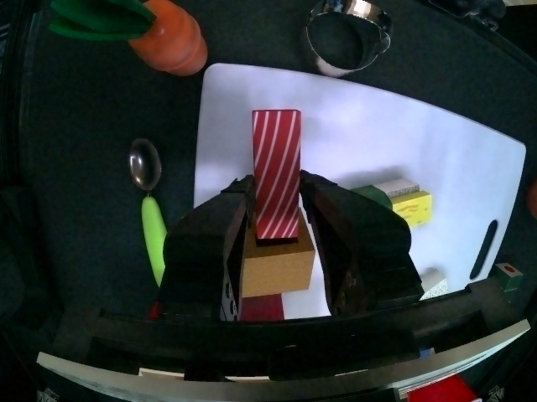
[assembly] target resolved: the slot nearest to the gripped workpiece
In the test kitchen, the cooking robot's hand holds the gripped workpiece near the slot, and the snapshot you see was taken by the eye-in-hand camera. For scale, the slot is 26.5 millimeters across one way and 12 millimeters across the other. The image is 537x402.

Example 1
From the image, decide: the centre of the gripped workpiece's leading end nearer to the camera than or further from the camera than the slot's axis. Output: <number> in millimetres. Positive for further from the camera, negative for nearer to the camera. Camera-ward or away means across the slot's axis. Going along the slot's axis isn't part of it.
0.9
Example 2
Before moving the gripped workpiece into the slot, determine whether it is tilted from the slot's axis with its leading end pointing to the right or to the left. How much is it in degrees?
0°
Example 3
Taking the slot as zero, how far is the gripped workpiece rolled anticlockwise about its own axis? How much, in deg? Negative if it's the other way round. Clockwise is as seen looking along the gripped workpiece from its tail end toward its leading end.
-1
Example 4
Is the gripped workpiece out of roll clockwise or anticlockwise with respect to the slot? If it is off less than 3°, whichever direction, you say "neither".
neither
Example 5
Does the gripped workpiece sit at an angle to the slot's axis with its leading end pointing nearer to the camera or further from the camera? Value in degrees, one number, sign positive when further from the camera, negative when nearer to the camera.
-14
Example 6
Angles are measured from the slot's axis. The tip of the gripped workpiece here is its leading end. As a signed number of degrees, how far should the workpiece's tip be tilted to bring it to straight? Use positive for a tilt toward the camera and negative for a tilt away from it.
-14°
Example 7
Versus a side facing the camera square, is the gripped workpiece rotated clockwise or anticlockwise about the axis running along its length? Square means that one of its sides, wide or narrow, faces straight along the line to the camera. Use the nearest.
Anticlockwise
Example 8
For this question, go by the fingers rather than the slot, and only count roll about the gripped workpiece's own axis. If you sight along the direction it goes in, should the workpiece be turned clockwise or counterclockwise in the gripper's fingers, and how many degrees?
Clockwise, 4 degrees
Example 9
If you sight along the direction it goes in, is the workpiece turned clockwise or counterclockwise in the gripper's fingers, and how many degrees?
Counterclockwise, 4 degrees
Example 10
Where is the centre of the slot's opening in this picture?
(276, 238)
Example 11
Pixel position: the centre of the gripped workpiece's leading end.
(276, 234)
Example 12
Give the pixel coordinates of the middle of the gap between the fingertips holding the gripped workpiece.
(276, 175)
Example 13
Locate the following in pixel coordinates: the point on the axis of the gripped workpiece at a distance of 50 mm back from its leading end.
(276, 156)
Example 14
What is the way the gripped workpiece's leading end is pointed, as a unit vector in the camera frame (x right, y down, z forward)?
[0.01, 0.90, 0.43]
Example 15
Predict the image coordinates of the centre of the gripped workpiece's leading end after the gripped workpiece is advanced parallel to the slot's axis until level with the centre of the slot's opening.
(276, 237)
